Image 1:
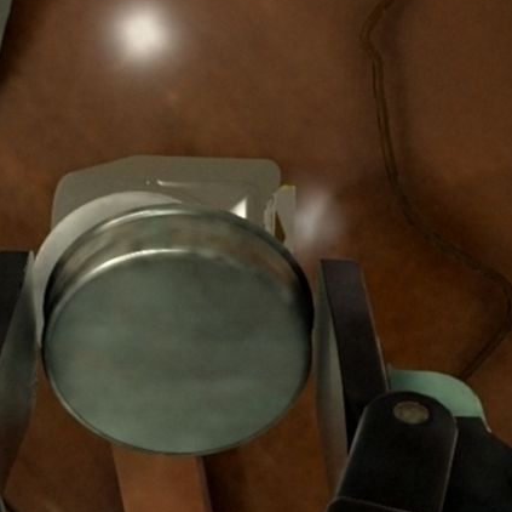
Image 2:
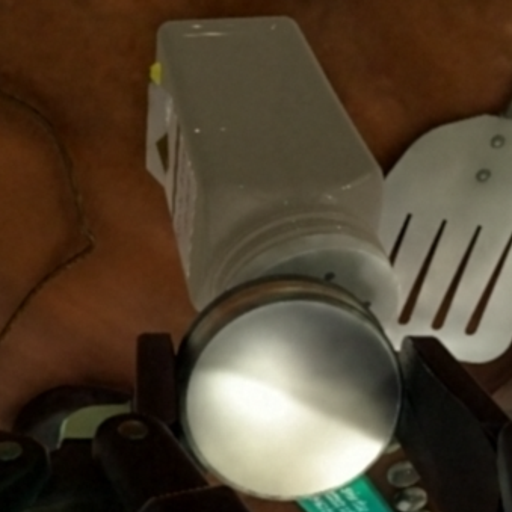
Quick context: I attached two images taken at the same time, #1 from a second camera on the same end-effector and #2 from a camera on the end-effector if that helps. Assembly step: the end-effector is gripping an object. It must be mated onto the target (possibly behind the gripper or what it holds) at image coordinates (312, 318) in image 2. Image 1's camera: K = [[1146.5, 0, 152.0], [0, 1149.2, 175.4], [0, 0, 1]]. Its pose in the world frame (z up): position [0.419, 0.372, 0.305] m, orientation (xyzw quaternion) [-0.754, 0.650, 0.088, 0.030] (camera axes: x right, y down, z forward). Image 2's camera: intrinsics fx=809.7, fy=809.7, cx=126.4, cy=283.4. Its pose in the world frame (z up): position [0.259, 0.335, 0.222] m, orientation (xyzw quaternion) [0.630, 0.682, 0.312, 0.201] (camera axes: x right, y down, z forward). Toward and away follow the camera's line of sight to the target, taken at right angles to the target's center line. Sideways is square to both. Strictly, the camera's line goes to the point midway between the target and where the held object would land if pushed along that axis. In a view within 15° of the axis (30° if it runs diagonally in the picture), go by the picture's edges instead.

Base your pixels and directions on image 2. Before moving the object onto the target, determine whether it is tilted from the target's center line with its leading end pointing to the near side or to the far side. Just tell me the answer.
Far side
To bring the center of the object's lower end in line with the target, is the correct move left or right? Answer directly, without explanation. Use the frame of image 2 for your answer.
Right
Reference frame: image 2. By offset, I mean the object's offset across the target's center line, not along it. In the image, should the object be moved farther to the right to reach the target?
Yes
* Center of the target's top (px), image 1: [131, 301]
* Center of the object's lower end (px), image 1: [177, 315]
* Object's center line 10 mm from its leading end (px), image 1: [176, 354]
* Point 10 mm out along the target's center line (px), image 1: [120, 312]
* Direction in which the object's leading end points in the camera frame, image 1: [0.04, -0.52, 0.85]
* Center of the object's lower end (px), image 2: [281, 379]
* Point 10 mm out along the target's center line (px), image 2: [326, 352]
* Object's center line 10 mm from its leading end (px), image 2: [290, 399]
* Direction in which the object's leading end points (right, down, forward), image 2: [0.01, -0.27, 0.96]
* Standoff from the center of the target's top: 15.2 mm
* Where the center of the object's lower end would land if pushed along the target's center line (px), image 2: [263, 325]
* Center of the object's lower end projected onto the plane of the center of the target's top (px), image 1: [190, 298]
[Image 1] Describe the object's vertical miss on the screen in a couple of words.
Too far up
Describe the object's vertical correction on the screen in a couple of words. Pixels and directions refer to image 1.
Move it down
